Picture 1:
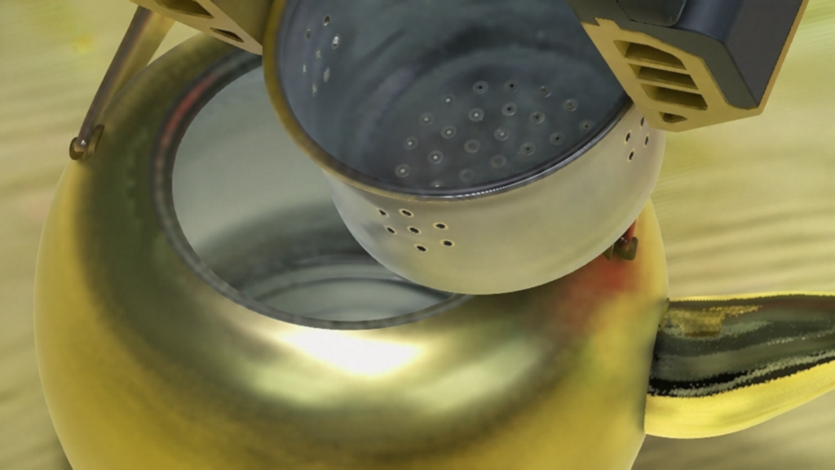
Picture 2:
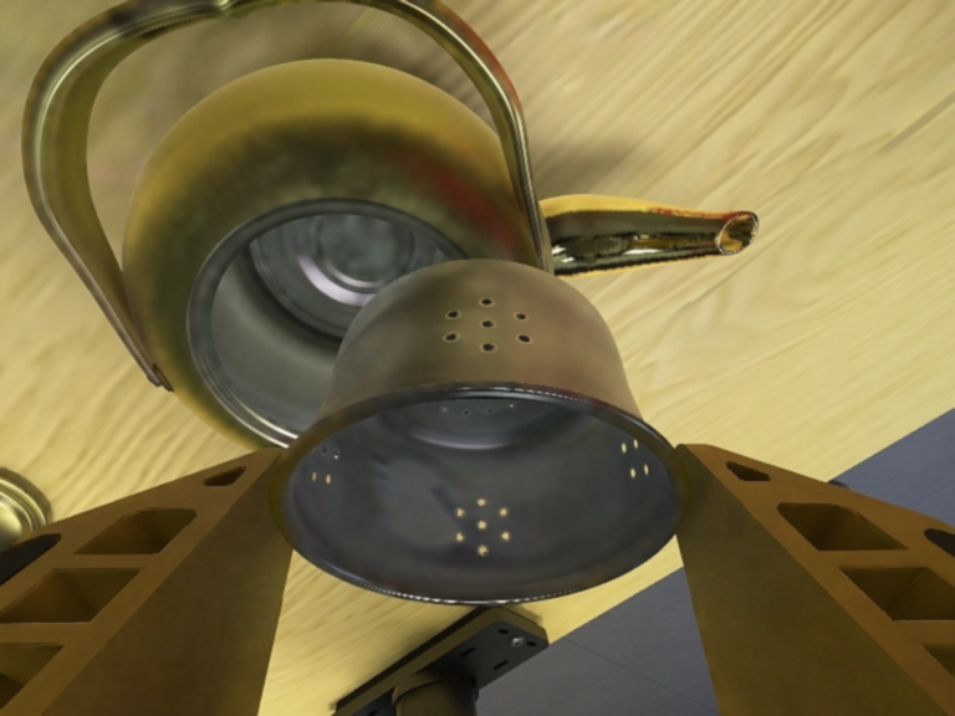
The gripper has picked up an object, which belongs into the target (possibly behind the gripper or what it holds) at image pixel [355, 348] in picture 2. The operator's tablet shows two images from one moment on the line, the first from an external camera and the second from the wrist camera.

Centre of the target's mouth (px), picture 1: [352, 170]
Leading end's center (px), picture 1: [501, 160]
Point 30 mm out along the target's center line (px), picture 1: [350, 68]
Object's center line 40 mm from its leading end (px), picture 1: [461, 37]
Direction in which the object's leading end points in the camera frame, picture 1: [0.20, 0.54, 0.82]
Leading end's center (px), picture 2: [478, 365]
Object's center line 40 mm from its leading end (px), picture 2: [481, 513]
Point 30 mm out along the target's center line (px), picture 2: [348, 420]
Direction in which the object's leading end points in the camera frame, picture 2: [-0.01, -0.68, 0.74]
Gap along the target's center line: 15.8 mm
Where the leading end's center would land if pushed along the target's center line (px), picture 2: [468, 334]
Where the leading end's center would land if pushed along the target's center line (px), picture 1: [499, 213]
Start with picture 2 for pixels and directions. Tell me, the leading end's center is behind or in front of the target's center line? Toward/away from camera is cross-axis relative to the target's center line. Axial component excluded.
In front
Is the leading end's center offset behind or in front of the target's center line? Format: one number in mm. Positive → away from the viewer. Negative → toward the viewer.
-1.5
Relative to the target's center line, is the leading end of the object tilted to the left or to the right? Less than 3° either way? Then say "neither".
Right
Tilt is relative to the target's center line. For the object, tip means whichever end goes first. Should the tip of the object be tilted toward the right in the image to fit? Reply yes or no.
no
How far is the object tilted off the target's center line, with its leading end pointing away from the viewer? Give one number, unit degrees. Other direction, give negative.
-10
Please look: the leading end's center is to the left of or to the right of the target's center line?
Right
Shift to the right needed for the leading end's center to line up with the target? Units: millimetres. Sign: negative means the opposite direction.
-30.9
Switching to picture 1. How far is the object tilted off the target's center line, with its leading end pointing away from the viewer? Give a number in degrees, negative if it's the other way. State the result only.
6
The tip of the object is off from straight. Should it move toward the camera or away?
toward
